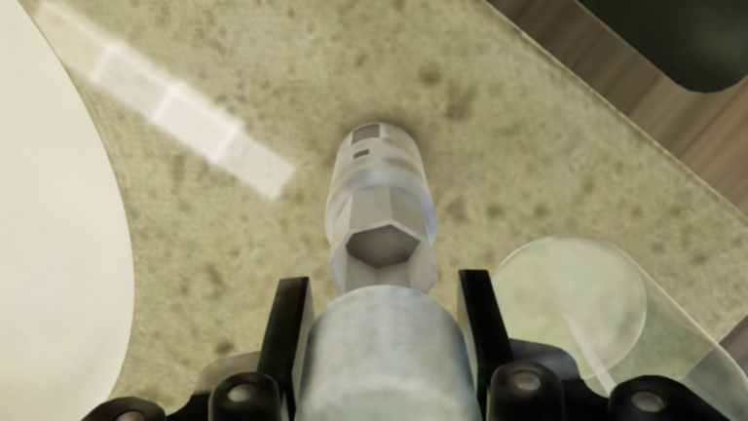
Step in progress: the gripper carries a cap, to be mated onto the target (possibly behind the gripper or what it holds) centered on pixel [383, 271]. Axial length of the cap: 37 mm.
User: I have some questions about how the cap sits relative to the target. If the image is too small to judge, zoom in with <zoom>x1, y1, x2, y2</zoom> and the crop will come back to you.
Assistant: <zoom>180, 61, 540, 421</zoom>
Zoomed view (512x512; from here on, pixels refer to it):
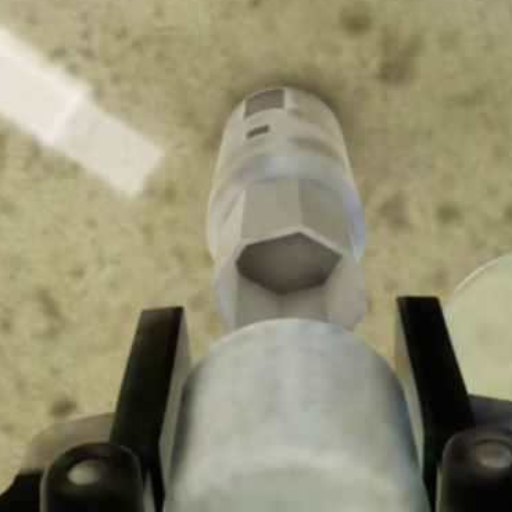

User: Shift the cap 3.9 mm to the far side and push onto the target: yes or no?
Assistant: No. That move goes the wrong way. Shift the cap 3.9 mm to the near side. Then push it straight on.
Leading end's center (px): x=292, y=412
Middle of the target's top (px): x=289, y=298
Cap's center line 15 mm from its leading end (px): x=292, y=469
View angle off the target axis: 24°
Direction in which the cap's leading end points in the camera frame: [0.02, -0.34, 0.94]
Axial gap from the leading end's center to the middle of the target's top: 35.0 mm
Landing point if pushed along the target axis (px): x=289, y=317
